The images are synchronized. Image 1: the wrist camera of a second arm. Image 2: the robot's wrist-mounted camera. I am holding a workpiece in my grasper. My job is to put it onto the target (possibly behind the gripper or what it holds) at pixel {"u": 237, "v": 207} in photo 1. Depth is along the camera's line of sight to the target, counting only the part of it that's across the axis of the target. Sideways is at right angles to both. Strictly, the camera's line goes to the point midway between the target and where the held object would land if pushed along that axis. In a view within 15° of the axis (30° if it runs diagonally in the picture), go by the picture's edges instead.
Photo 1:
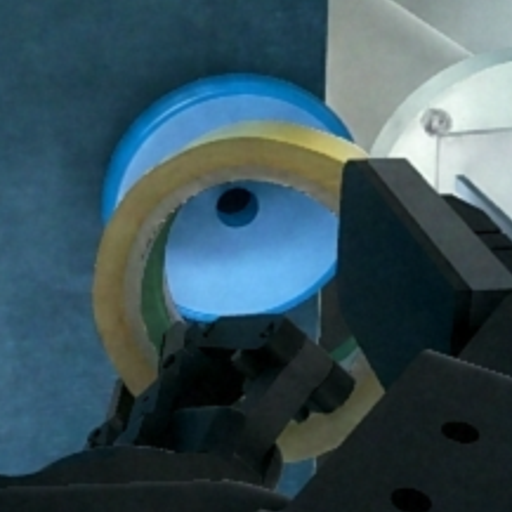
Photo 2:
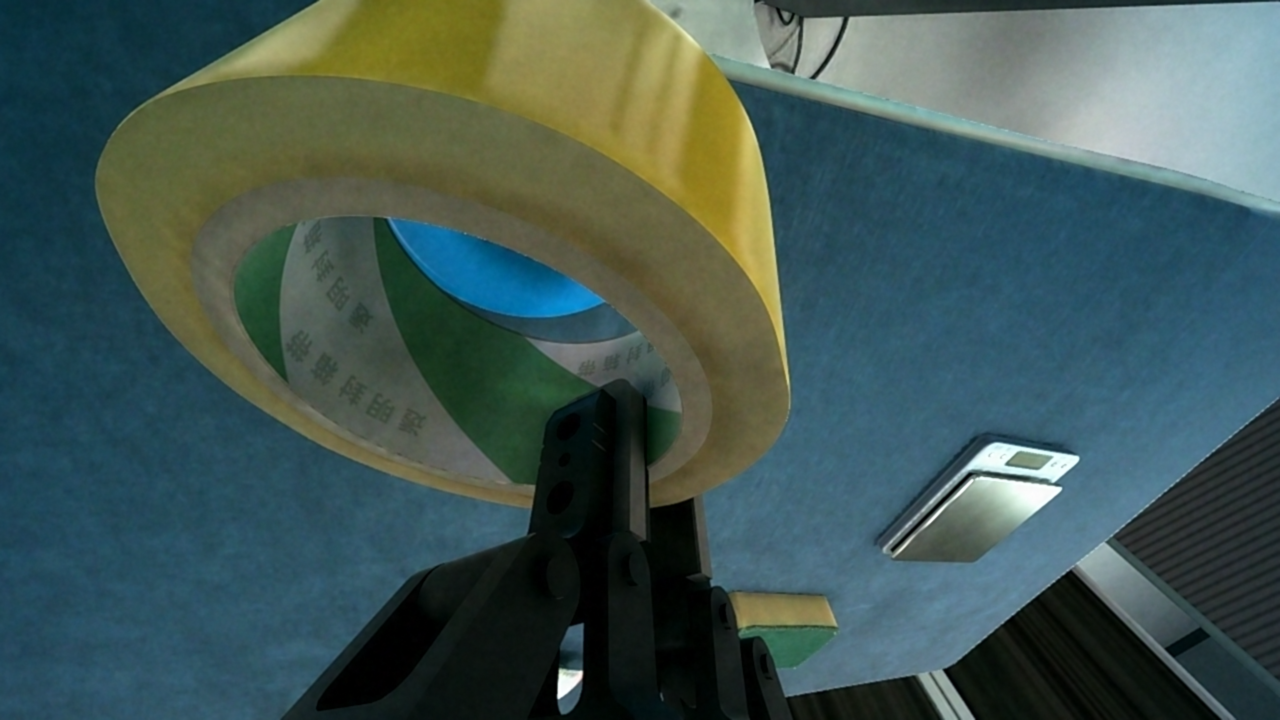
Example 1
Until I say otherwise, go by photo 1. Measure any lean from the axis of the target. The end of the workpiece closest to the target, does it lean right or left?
It leans right.
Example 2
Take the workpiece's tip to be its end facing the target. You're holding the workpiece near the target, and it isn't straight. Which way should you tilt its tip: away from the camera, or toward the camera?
toward
